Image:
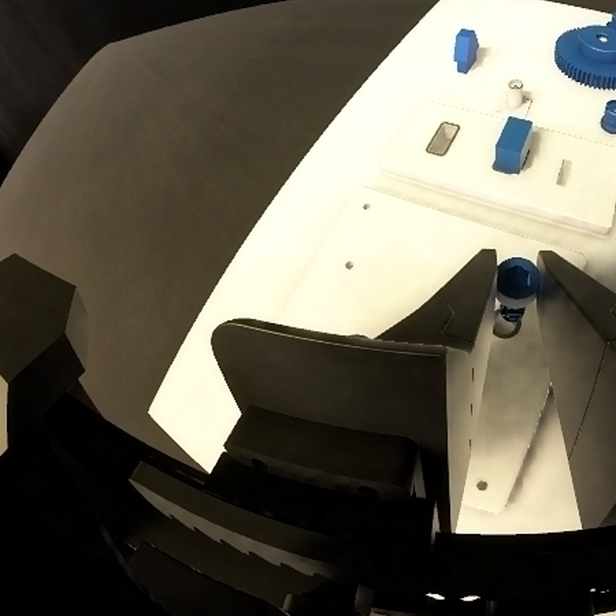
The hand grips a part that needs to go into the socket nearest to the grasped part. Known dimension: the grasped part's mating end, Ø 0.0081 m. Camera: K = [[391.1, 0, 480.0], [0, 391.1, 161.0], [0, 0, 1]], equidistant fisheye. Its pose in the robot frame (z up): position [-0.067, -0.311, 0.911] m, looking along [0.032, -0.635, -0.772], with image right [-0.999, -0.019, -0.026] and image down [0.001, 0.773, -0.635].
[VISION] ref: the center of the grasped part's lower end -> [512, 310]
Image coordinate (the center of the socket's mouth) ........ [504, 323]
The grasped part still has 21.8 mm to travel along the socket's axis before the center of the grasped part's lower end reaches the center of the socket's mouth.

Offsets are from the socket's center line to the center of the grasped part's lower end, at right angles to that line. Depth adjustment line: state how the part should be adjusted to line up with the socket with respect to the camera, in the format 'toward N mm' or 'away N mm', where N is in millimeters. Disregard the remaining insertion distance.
away 2 mm
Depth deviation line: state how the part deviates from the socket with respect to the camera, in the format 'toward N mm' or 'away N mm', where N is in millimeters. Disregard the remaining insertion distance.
toward 2 mm
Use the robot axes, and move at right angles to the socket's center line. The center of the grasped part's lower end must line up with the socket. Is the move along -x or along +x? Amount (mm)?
+x, 2 mm
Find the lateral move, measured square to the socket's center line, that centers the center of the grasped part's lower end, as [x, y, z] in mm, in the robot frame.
[1.8, -1.9, 0.0]
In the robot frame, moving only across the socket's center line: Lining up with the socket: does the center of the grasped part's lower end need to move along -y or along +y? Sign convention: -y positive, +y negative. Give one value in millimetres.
2
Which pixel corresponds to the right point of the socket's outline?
[516, 324]
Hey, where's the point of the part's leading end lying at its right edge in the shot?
[524, 312]
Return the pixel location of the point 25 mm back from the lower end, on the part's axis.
[516, 282]
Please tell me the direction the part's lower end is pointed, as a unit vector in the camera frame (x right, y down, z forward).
[0.02, 0.65, 0.76]
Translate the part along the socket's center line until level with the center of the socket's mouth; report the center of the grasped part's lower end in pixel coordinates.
[509, 327]
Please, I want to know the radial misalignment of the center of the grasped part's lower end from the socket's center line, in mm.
3 mm
